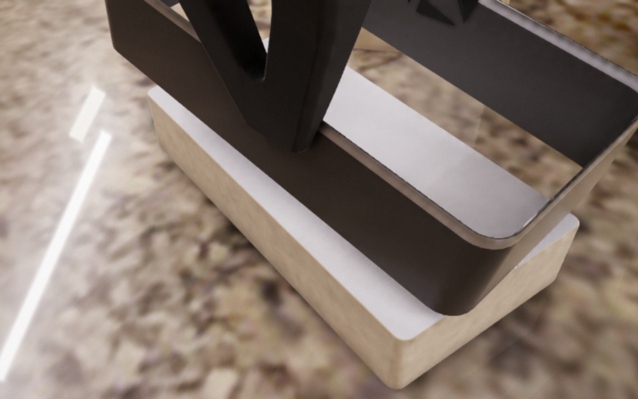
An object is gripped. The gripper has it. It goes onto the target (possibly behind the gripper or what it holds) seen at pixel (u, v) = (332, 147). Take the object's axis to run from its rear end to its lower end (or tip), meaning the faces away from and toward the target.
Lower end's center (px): [334, 104]
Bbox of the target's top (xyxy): [142, 26, 588, 348]
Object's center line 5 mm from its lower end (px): [338, 87]
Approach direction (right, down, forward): [0.08, 0.66, 0.75]
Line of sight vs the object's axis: 48 deg

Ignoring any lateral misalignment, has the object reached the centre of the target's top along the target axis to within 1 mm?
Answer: No
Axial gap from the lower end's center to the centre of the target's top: 12.4 mm
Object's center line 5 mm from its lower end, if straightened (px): [335, 85]
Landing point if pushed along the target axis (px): [333, 147]

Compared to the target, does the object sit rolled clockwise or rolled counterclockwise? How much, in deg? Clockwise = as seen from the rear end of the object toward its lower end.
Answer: 9 deg counterclockwise

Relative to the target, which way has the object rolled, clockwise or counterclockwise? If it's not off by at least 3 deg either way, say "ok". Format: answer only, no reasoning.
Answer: Counterclockwise

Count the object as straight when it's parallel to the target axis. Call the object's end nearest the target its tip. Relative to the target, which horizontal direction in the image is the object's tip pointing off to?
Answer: Left

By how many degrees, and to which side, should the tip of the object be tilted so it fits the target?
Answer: 7° to the right

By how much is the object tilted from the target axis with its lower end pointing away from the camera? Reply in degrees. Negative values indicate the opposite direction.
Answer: +7

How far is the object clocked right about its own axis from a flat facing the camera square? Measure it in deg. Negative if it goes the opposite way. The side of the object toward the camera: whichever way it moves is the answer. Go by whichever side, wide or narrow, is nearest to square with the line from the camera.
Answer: -35
